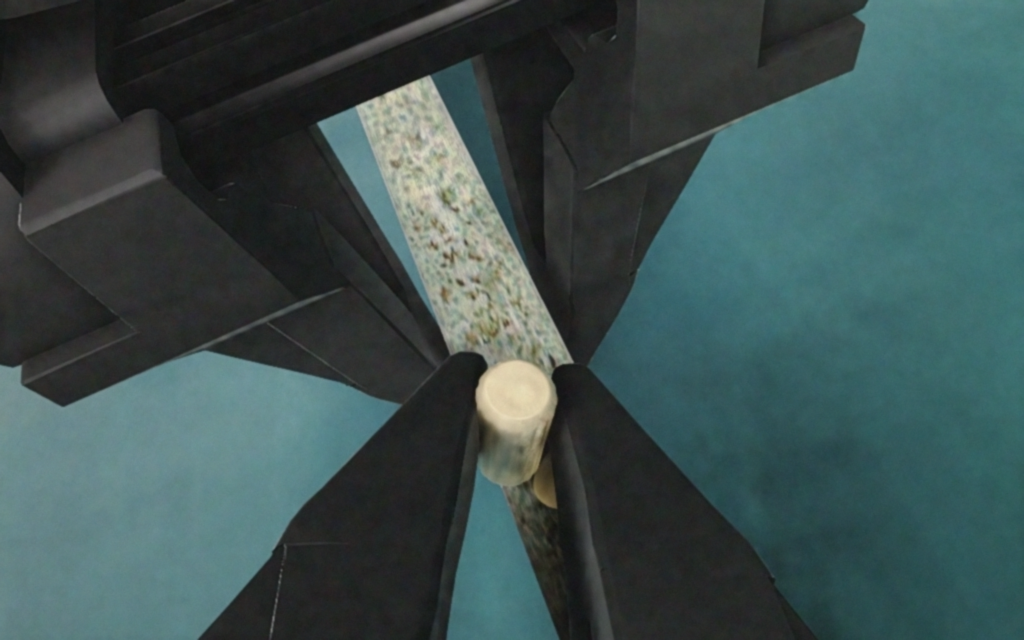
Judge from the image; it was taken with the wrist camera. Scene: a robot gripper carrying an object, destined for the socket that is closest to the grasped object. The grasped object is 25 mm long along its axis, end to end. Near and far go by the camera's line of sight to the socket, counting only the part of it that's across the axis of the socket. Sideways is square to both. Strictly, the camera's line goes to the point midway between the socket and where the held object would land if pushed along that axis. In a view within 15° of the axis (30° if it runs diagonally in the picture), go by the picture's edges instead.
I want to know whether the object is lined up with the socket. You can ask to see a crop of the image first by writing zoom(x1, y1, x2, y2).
zoom(350, 290, 650, 590)
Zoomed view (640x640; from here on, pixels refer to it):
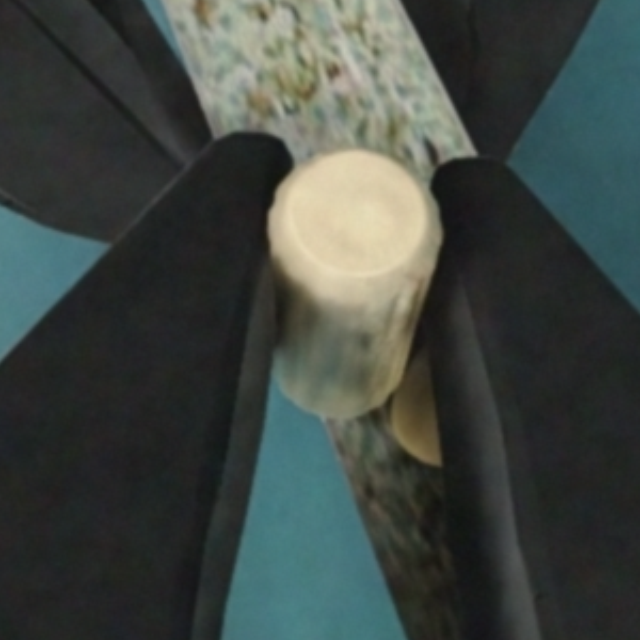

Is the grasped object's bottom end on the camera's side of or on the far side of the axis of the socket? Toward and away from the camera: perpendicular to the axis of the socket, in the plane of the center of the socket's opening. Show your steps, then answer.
Lower end at [334, 361], socket at [455, 397]
Gap along the axis ≈ 3.8 mm
Pushed straight in, it lands at [347, 384]
Its miss has a component of 58.6 px away from the camera
Scale that way ≈ 15.67 px/mm
Offset = 58.6 / 15.67 = 3.7 mm
Answer: Far side

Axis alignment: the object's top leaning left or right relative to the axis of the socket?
Right

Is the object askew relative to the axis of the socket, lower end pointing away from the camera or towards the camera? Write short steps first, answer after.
Lower end at [334, 361]
20 mm back along its center line: [352, 245]
If it were straight, that would be at [251, 206]
The difference has a component of 71.1 px towards the camera
At about 18.35 px/mm, that's 71.1 / 18.35 = 3.9 mm
Its top leans asin(3.9 / 20) = 11° that way, so its lower end points away from the camera
Answer: Away

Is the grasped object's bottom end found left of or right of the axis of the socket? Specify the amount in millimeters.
5.6 mm left

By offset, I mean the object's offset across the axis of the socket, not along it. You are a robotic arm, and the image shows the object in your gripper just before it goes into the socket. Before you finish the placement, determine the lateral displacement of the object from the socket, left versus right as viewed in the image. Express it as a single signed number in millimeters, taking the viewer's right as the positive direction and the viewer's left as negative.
-5.6 mm
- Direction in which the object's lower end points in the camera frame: [-0.05, 0.44, 0.89]
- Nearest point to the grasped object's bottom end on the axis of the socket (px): [446, 374]
